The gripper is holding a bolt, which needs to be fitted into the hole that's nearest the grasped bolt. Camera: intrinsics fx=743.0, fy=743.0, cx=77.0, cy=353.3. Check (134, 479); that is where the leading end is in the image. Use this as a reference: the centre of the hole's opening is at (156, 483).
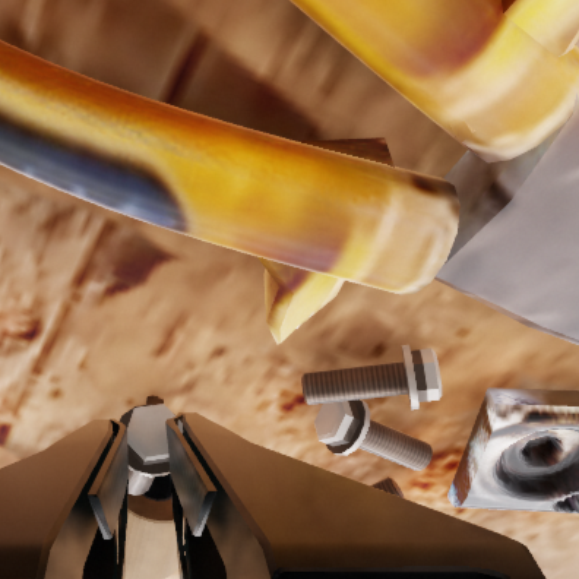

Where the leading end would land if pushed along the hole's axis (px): (132, 488)
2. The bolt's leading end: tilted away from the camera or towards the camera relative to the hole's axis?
Away
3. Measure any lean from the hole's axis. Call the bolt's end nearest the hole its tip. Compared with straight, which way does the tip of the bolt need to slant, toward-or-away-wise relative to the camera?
Toward the camera
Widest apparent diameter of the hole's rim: 41 px
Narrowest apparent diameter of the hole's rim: 31 px
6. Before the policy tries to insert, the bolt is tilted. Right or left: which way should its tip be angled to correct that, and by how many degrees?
Right, 4 degrees
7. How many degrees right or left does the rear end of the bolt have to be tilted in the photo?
4° left.
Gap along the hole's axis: 2.9 mm
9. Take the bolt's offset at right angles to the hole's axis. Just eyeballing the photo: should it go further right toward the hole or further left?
It should go further right.
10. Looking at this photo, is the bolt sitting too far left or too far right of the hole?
It's sitting too far left.
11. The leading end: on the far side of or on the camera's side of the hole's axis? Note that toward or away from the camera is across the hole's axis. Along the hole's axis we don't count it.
Camera's side
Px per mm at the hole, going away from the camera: 3.7
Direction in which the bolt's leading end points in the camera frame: [-0.07, 0.48, 0.88]
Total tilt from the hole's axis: 21°
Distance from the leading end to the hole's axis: 5.4 mm
